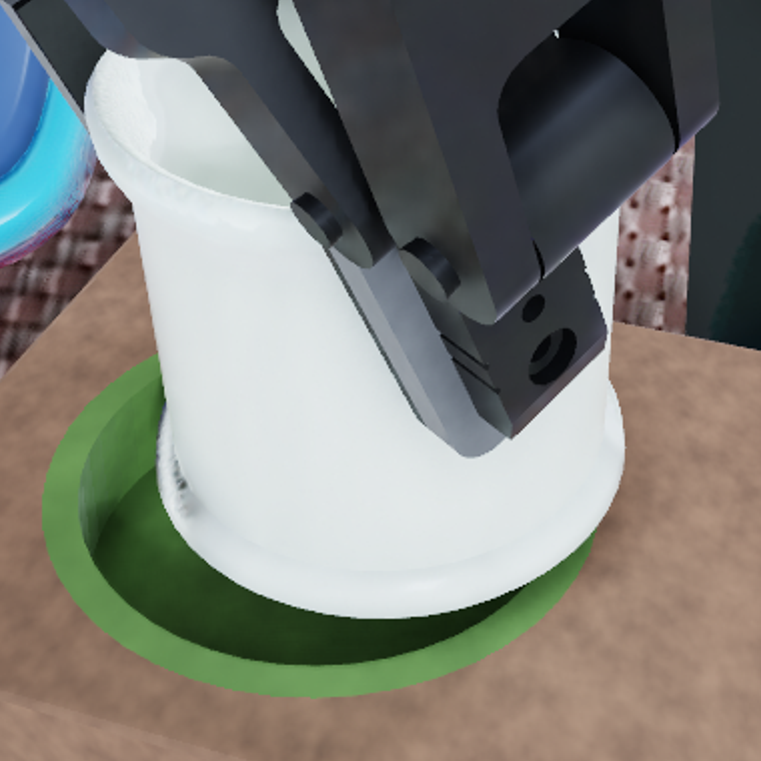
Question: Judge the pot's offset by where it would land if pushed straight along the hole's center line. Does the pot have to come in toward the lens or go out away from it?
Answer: in
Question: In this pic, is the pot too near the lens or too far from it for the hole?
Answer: Too far
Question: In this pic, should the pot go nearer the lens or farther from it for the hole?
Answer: Nearer
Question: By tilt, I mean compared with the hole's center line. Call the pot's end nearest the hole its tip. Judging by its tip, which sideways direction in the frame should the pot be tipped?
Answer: Left
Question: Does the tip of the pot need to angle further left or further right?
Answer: Further left
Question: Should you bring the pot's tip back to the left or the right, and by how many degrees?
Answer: The left, 3°
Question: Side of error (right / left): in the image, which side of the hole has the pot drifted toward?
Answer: Right
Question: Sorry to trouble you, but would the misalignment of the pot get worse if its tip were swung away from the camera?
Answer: Yes
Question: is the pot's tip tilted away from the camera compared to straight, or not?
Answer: yes
